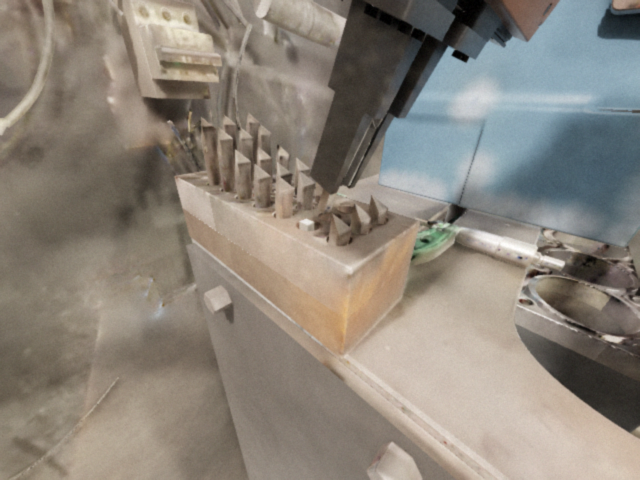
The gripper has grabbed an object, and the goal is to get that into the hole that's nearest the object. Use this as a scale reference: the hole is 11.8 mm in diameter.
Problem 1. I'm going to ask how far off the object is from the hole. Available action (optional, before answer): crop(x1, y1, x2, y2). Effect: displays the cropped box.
crop(270, 140, 370, 240)
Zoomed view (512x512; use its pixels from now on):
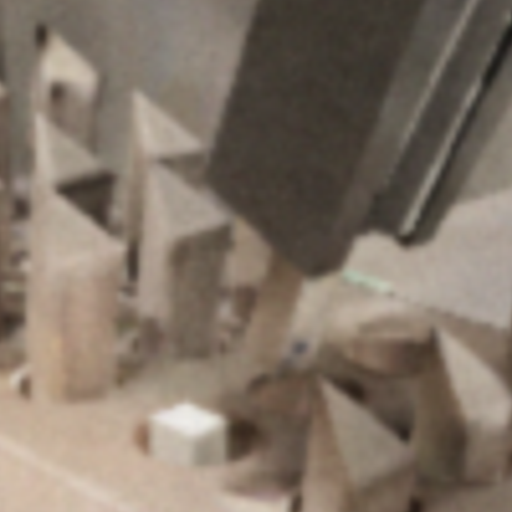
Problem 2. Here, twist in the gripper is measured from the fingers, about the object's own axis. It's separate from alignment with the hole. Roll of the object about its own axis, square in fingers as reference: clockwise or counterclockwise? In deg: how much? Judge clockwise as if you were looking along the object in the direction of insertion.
Unclear from this view: somewhere between 32° clockwise and 12° counterclockwise. A closer look or another angle would help.
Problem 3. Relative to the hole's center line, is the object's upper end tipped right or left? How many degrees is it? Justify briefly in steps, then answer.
Lower end at (279, 360)
10 mm back along its center line: (304, 283)
If it were straight, that would be at (282, 272)
The difference has a component of 22.6 px right
At about 9.51 px/mm, that's 22.6 / 9.51 = 2.4 mm
Its upper end leans asin(2.4 / 10) = 14° that way, so its lower end points left
=> right, 14°
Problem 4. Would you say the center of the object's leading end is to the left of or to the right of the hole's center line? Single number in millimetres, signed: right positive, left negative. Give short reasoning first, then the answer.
Lower end at (279, 360), hole at (306, 391)
Gap along the axis ≈ 3.6 mm
Pushed straight in, it lands at (277, 390)
Its miss has a component of 28.1 px left
Scale that way ≈ 9.02 px/mm
Offset = 28.1 / 9.02 = 3.1 mm
=> -3.1
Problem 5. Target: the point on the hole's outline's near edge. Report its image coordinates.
(305, 414)
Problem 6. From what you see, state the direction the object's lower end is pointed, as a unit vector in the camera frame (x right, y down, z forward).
[-0.26, 0.74, 0.62]
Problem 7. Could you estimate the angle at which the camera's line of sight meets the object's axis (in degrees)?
58°
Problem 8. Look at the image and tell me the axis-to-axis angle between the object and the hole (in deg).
17°
